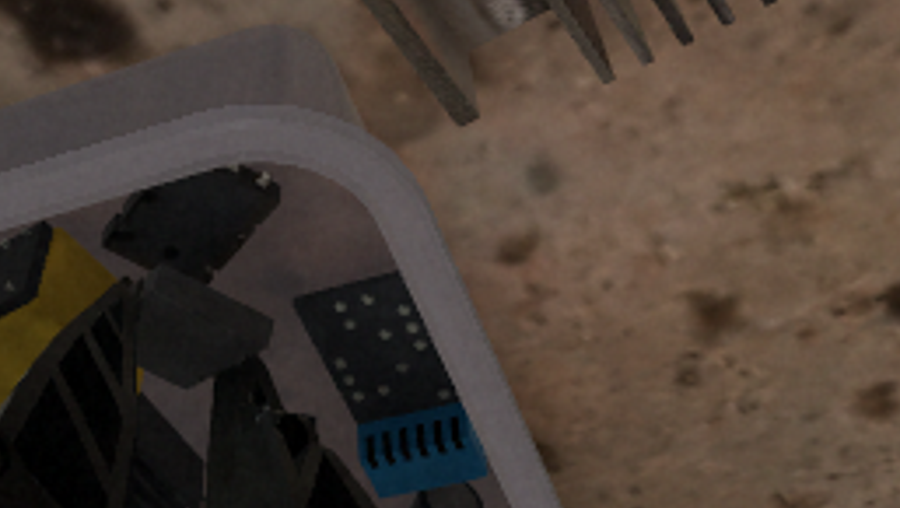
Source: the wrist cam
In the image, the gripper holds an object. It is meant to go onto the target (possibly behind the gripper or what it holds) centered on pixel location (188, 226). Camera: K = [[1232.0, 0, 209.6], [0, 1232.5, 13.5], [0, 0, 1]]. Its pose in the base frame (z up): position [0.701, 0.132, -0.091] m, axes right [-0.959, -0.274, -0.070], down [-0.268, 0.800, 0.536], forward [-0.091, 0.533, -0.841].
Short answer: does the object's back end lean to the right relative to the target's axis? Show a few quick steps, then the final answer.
Leading end at (179, 315)
10 mm back along its center line: (161, 376)
If it were straight, that would be at (173, 366)
The difference has a component of 10.5 px to the left
At about 6.8 px/mm, that's 10.5 / 6.8 = 1.5 mm
Its back end leans asin(1.5 / 10) = 9° that way, so its leading end points to the right
So: no
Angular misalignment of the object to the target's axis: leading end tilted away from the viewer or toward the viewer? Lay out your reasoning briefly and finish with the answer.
If it were straight, the object would be seen about 47° from end-on
It's seen about 65° from end-on
Its back end leans 65 - 47 = 18° away from the viewer, so its leading end points toward the viewer
So: toward
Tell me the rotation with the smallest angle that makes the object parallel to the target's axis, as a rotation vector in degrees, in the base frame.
[20, -6, 0]
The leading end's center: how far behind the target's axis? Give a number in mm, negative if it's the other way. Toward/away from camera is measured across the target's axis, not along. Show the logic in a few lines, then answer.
Leading end at (179, 315), target at (188, 226)
Gap along the axis ≈ 18.2 mm
Pushed straight on, it lands at (189, 233)
Its miss has a component of 7.4 px away from the viewer
Scale that way ≈ 4.52 px/mm
Offset = 7.4 / 4.52 = 1.6 mm
So: 1.6
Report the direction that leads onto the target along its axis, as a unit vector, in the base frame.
[0.00, 0.00, -1.00]
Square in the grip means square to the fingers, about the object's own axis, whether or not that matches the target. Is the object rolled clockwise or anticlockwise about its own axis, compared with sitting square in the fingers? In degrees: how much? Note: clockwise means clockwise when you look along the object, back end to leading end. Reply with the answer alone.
0°
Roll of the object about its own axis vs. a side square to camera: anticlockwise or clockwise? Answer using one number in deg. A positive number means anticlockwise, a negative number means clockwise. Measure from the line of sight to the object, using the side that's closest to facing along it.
-21
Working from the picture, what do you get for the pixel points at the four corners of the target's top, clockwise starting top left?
(177, 148), (282, 204), (198, 297), (98, 247)
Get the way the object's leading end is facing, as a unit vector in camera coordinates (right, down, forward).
[0.25, -0.74, 0.62]
